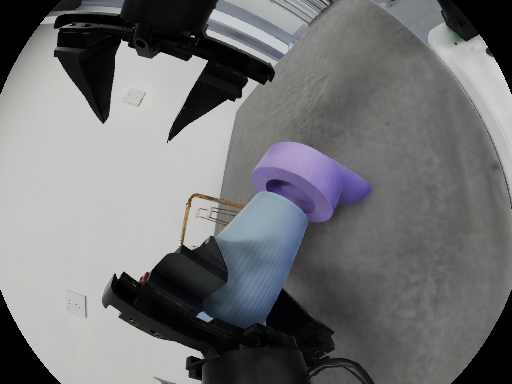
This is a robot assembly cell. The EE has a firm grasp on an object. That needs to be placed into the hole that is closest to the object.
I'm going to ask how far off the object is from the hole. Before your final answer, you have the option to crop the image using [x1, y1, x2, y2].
[170, 80, 410, 320]
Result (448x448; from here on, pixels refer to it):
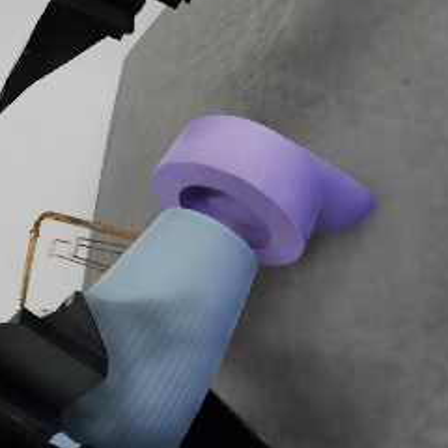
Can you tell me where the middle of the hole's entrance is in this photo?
(223, 220)
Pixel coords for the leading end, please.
(208, 243)
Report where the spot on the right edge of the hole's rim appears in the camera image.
(268, 245)
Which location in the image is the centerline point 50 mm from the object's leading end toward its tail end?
(157, 324)
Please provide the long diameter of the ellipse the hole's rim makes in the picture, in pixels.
104 px
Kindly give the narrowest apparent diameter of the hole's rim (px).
44 px
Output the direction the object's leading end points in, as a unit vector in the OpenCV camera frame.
[0.53, -0.75, 0.39]
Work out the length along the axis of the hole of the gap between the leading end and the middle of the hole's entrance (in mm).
25.2 mm
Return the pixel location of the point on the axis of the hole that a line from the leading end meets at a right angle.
(203, 254)
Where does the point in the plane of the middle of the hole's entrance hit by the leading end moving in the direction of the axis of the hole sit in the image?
(230, 205)
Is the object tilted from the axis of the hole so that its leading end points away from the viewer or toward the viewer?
Away
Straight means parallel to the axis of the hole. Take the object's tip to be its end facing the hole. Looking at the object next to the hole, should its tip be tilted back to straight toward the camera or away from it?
Its tip should be tilted back toward the camera.
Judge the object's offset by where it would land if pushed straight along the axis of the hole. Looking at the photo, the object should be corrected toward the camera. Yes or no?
No
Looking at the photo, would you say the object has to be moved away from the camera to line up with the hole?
Yes
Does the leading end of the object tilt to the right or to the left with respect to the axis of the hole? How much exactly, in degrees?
Right, 1.2°
